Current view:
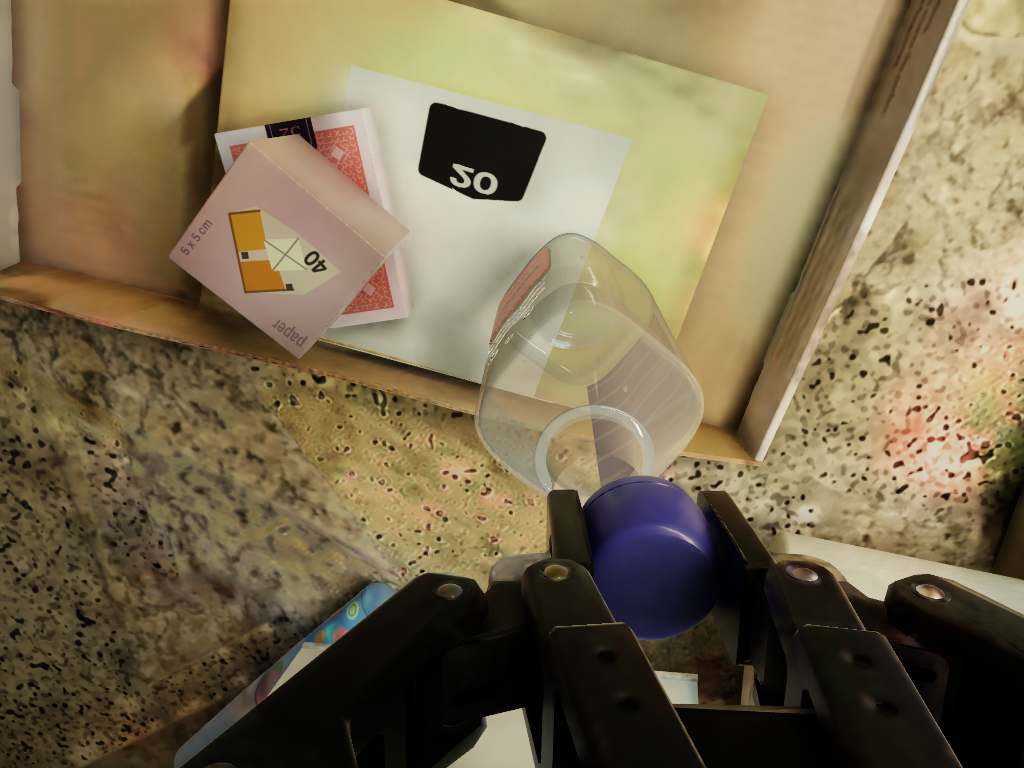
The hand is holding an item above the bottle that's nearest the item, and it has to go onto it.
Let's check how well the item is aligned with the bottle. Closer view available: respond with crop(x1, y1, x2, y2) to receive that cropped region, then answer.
crop(490, 380, 730, 620)
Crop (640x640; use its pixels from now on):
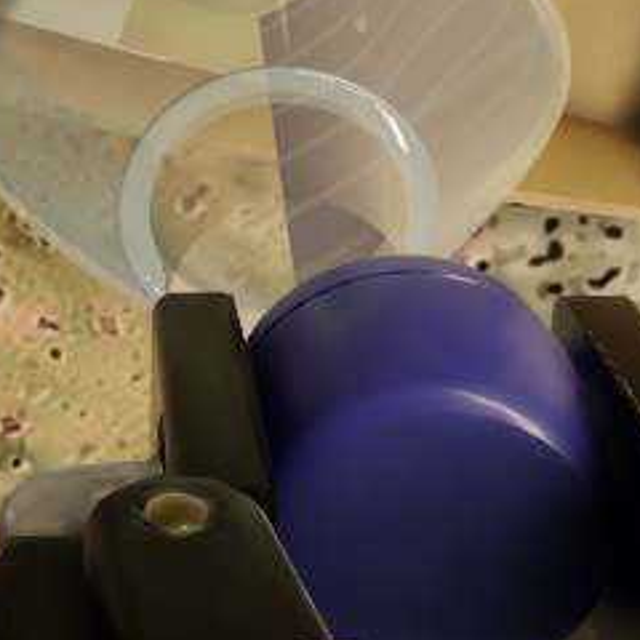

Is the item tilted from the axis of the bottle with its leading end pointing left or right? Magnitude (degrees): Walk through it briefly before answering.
Leading end at (393, 397)
20 mm back along its center line: (432, 539)
If it were straight, that would be at (425, 544)
The difference has a component of 7.6 px right
At about 13.12 px/mm, that's 7.6 / 13.12 = 0.6 mm
Its tail end leans asin(0.6 / 20) = 2° that way, so its leading end points left
So: 2° left

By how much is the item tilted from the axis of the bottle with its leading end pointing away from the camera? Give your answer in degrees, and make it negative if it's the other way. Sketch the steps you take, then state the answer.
Leading end at (393, 397)
20 mm back along its center line: (432, 539)
If it were straight, that would be at (425, 544)
The difference has a component of 4.0 px closer to the camera
At about 10.65 px/mm, that's 4.0 / 10.65 = 0.4 mm
Its tail end leans asin(0.4 / 20) = 1° that way, so its leading end points farther from the camera
So: 1

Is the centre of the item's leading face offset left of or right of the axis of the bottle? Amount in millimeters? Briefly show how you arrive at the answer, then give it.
Leading end at (393, 397), bottle at (290, 308)
Gap along the axis ≈ 15.0 mm
Pushed straight on, it lands at (374, 307)
Its miss has a component of 83.0 px right
Scale that way ≈ 10.67 px/mm
Offset = 83.0 / 10.67 = 7.8 mm
So: 7.8 mm right
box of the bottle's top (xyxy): [169, 201, 412, 410]
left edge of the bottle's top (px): (169, 326)
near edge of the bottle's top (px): (270, 200)
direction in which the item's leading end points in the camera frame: [0.02, -0.35, 0.94]
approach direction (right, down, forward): [0.04, -0.38, 0.93]
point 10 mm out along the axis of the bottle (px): (298, 366)
